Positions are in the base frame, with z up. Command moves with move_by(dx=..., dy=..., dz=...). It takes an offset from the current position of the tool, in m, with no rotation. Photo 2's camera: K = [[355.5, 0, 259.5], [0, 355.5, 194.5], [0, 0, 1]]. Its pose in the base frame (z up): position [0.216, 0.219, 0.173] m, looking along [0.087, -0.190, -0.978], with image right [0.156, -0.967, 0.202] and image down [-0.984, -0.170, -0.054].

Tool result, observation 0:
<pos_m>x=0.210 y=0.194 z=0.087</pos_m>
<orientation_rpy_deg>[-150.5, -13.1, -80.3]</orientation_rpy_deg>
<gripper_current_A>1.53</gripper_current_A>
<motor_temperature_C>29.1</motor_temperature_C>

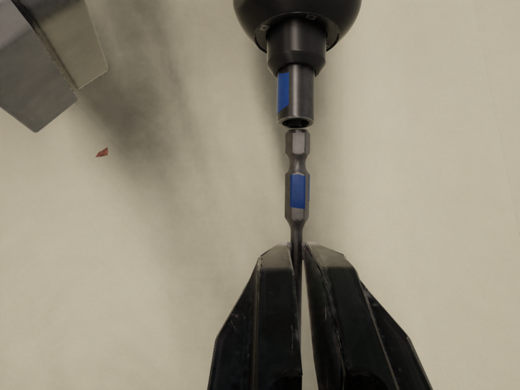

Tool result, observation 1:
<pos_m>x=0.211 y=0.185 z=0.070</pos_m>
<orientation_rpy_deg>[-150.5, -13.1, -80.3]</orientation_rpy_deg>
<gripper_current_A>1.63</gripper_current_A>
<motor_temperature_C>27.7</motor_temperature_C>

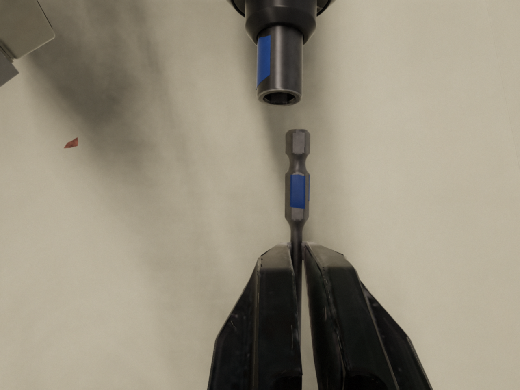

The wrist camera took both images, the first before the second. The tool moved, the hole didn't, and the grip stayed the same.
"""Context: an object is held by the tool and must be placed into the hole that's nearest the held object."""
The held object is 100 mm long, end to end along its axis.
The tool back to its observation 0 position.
move_by(dx=-0.001, dy=0.009, dz=0.017)

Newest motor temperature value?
27.7 C
